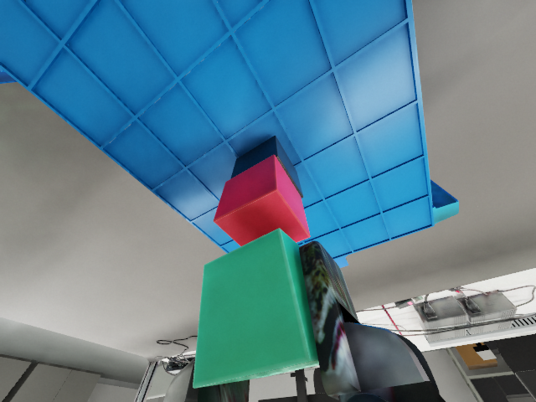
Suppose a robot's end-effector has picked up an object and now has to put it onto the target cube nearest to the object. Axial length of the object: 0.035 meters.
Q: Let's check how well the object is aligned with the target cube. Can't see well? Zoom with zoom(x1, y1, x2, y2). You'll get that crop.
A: zoom(110, 92, 420, 402)
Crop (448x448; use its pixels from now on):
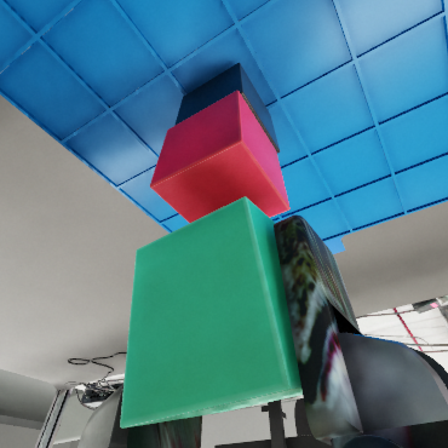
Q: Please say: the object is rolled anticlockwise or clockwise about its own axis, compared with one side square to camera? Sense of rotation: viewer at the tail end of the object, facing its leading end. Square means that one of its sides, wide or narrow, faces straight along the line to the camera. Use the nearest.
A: anticlockwise
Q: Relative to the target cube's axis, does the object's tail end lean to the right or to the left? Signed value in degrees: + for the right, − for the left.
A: +8
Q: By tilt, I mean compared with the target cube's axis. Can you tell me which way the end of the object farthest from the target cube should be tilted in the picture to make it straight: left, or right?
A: Left
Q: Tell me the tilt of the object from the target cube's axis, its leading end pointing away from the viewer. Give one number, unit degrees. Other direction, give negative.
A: -8
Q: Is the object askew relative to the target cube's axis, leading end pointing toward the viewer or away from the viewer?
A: toward
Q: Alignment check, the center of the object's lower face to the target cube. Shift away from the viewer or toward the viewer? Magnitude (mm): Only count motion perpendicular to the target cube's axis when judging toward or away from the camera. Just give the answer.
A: toward, 2.1 mm
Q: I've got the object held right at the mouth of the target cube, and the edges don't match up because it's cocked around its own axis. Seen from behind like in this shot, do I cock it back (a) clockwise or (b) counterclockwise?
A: a
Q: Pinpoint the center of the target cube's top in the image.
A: (222, 198)
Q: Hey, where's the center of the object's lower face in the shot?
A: (223, 245)
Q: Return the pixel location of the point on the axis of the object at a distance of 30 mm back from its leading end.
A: (242, 374)
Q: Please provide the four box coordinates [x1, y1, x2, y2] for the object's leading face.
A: [135, 194, 299, 279]
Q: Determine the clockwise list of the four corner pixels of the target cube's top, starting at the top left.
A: (147, 186), (242, 139), (291, 210), (208, 242)
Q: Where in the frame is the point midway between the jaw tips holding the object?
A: (229, 261)
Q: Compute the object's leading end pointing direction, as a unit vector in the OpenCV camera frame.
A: [-0.15, -0.71, 0.69]
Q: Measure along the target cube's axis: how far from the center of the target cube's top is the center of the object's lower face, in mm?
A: 16.9 mm
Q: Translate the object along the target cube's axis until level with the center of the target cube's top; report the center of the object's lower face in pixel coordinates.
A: (224, 203)
